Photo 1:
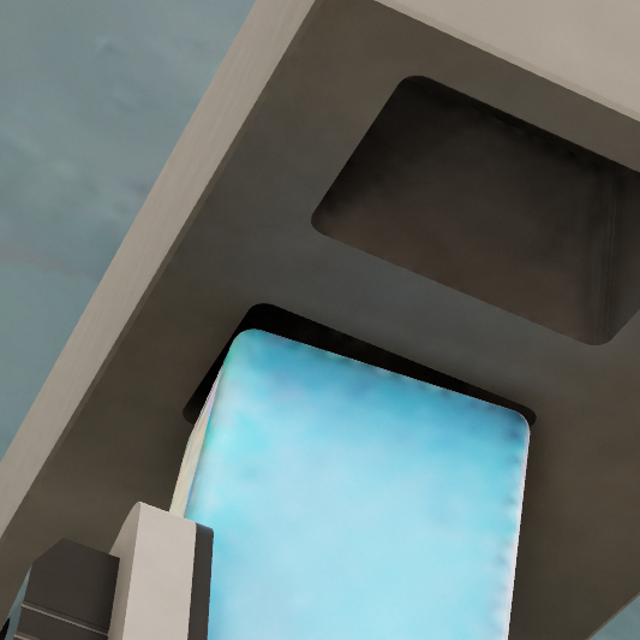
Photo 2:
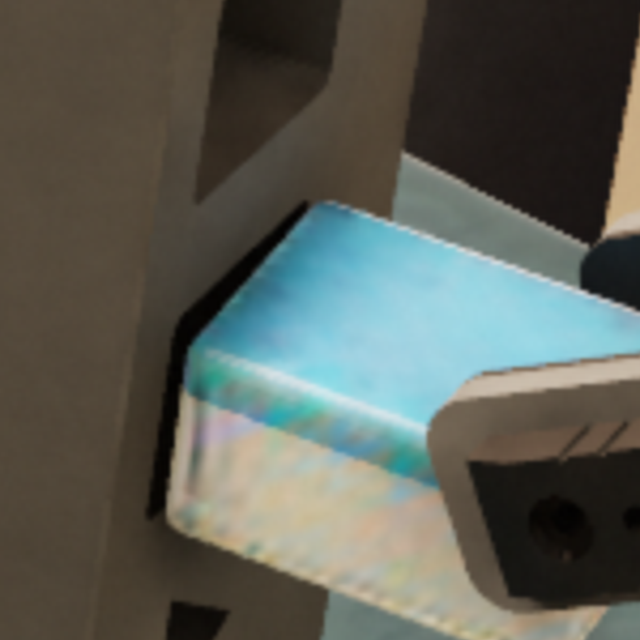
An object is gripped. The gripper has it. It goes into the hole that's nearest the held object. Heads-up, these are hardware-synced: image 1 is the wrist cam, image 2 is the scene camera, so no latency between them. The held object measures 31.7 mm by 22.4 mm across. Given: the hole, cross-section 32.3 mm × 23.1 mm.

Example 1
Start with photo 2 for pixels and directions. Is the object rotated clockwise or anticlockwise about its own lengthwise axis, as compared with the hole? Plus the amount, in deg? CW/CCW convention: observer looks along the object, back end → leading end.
anticlockwise, 6°
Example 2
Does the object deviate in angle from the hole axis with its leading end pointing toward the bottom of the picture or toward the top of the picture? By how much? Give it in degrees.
up, 1°
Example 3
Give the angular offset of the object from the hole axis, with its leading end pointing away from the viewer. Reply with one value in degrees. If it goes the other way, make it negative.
-1
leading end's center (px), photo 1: [357, 422]
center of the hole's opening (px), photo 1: [356, 415]
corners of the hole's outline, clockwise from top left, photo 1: [256, 298], [543, 413], [444, 520], [176, 418]
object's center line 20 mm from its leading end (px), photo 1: [326, 588]
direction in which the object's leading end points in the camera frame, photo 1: [0.11, -0.73, 0.68]
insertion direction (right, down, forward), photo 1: [0.10, -0.71, 0.70]
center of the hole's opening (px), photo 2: [228, 358]
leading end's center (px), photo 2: [238, 358]
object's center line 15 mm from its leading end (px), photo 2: [377, 410]
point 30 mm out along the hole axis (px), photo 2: [509, 455]
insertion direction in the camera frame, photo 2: [-0.88, -0.30, 0.36]
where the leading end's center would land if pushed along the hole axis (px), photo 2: [230, 355]
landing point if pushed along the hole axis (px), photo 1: [359, 415]
